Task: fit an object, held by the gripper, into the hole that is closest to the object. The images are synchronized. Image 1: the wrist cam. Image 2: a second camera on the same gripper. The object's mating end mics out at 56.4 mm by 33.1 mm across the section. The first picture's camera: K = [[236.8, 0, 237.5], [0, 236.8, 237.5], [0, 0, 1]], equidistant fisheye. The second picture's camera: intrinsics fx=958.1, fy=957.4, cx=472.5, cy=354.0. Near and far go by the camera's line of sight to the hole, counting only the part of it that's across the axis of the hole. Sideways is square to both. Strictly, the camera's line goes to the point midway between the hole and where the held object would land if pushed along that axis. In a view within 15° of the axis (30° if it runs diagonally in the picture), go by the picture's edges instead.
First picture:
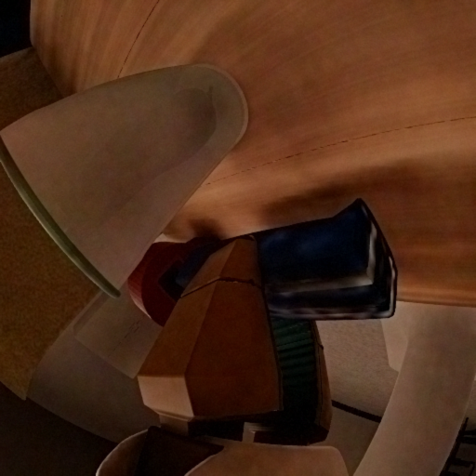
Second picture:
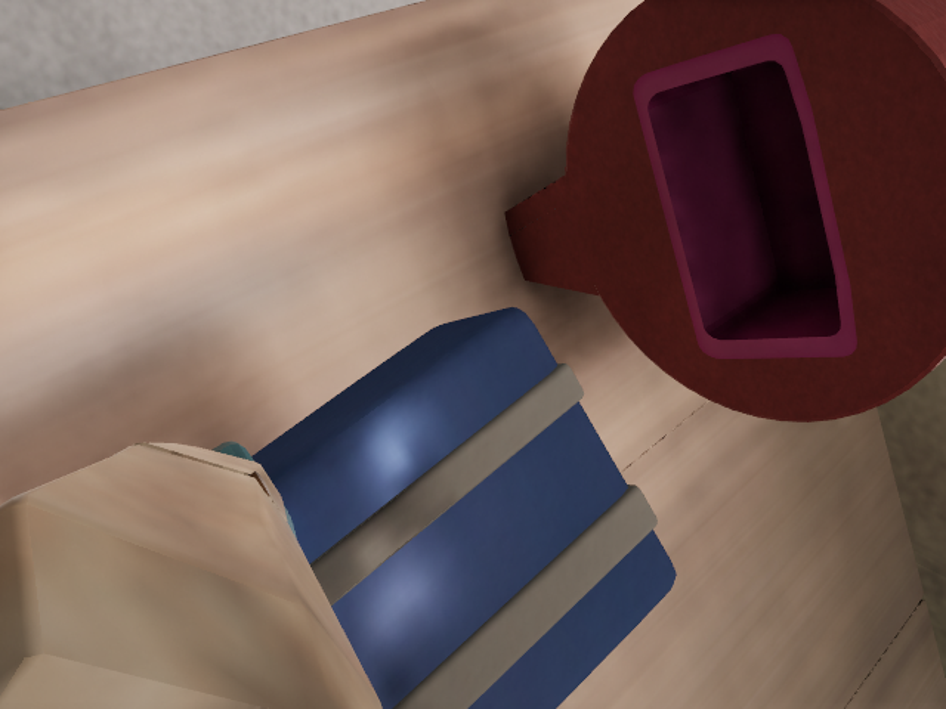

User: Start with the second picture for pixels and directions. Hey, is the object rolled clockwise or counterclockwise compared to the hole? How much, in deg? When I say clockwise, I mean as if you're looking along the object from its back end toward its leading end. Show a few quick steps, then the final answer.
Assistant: Across its leading end, its midline runs from (482, 311) to (633, 567)
Matched to the hole, that would run from (495, 309) to (618, 563)
So it's rolled about 9° counterclockwise
Final answer: 9 degrees counterclockwise

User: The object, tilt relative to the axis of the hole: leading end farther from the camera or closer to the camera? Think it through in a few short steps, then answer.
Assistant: If it were straight, the object would be seen about 51° from end-on
It's seen about 63° from end-on
Its back end leans 63 - 51 = 12° farther from the camera, so its leading end points closer to the camera
Final answer: closer

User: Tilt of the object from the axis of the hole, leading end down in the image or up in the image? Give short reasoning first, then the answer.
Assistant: Leading end at (560, 443)
30 mm back along its center line: (436, 548)
If it were straight, that would be at (438, 524)
The difference has a component of 21.8 px down in the image
At about 6.25 px/mm, that's 21.8 / 6.25 = 3.5 mm
Its back end leans asin(3.5 / 30) = 7° that way, so its leading end points up in the image
Final answer: up

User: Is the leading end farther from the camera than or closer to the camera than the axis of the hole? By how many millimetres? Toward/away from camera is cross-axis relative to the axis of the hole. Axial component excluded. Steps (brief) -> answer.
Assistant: The second picture: leading end at (560, 443), hole at (742, 212)
The first picture: leading end at (207, 284), hole at (184, 288)
Let g be the gap along the axis, d the offset away from the second picture's camera, and s the offset downward in the second picture
s ≈ 20.1 mm
In the second picture it looks 45.7 mm out along the axis: 0.57 g + 0.82 d - 0.07 s = 45.7
In the first picture it looks -9.9 mm across the axis (down is positive): -1.0 d = -9.9
Solving: g = 68.4 mm, d = 9.9 mm
Final answer: 9.9 mm farther

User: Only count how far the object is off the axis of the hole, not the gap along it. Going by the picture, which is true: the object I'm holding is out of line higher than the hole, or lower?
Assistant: lower

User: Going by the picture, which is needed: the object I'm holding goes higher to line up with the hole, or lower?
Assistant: higher
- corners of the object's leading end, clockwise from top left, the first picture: (191, 249), (238, 286), (223, 317), (171, 282)
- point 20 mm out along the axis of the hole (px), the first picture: (193, 291)
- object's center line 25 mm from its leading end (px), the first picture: (225, 283)
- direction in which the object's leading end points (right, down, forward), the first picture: [-0.63, 0.21, 0.75]
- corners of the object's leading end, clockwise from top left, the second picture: (439, 321), (533, 298), (693, 577), (581, 558)
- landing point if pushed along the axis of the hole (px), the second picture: (759, 310)
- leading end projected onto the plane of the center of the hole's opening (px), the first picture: (172, 273)

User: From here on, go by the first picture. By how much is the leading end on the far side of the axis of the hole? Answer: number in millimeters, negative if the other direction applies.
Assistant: -19.7
